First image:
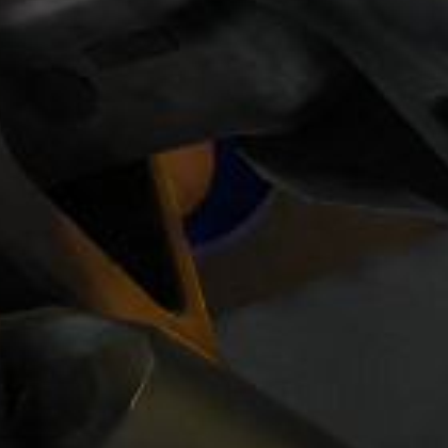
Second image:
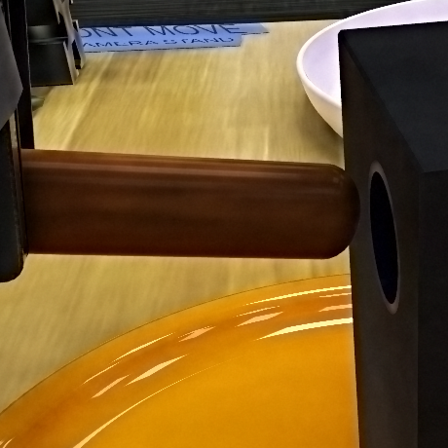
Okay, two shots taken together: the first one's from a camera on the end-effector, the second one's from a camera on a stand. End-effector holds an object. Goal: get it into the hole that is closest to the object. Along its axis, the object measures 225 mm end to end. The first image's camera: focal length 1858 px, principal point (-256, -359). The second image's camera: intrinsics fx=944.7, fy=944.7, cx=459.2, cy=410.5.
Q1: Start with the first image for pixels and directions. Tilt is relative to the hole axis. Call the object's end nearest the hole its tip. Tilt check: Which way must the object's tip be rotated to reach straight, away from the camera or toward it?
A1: The tip must be rotated 10° toward the camera.
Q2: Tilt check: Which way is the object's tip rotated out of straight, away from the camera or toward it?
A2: The tip is rotated 10° away from the camera.
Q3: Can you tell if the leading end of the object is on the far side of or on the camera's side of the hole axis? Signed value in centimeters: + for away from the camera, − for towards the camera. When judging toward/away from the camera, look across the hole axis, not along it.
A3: -0.40
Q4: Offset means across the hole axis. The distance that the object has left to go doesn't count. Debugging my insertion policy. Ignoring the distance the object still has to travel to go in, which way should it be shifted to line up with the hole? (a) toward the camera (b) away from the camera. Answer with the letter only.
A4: b
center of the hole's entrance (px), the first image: (219, 170)
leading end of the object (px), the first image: (189, 184)
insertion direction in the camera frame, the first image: [0.66, 0.73, 0.17]
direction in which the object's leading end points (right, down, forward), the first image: [0.65, 0.68, 0.34]
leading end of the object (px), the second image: (359, 213)
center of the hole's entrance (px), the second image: (383, 239)
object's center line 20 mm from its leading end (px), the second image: (211, 206)
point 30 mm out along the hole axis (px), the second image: (169, 270)
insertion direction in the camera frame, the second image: [0.95, -0.18, 0.25]
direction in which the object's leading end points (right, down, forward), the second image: [0.95, -0.02, 0.32]
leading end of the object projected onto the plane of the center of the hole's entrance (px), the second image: (383, 210)
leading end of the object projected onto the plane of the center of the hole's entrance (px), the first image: (210, 208)
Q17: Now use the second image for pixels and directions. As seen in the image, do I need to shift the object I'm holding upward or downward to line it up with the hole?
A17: downward
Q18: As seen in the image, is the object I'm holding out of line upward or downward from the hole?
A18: upward
